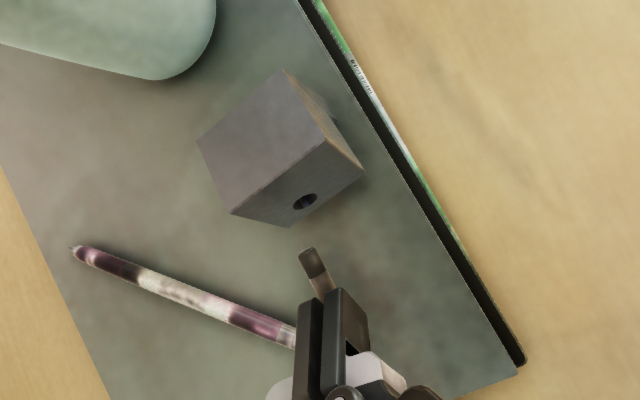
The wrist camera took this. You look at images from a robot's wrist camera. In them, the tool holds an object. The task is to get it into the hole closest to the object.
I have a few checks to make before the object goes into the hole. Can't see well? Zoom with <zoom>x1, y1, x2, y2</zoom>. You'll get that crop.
<zoom>180, 160, 340, 320</zoom>
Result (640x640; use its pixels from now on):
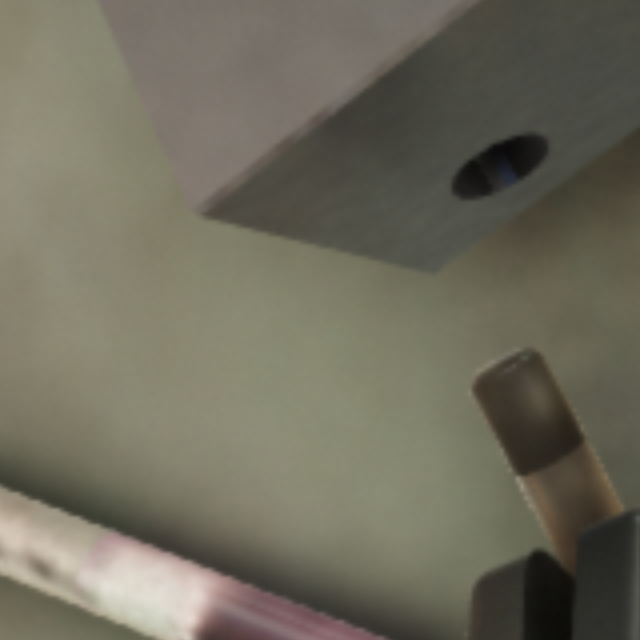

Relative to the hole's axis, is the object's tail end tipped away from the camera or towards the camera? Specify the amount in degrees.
25° away

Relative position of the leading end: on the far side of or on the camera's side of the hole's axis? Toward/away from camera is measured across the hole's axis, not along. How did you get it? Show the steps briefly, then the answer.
Leading end at (500, 361), hole at (500, 167)
Gap along the axis ≈ 15.2 mm
Pushed straight in, it lands at (434, 232)
Its miss has a component of 25.9 px away from the camera
Scale that way ≈ 4.02 px/mm
Offset = 25.9 / 4.02 = 6.4 mm
=> far side

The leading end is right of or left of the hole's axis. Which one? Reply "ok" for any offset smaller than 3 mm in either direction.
left
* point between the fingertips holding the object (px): (619, 598)
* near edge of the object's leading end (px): (502, 366)
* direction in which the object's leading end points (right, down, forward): [-0.46, -0.89, -0.04]
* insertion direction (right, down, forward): [-0.46, -0.80, 0.39]
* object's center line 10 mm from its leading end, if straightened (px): (547, 452)
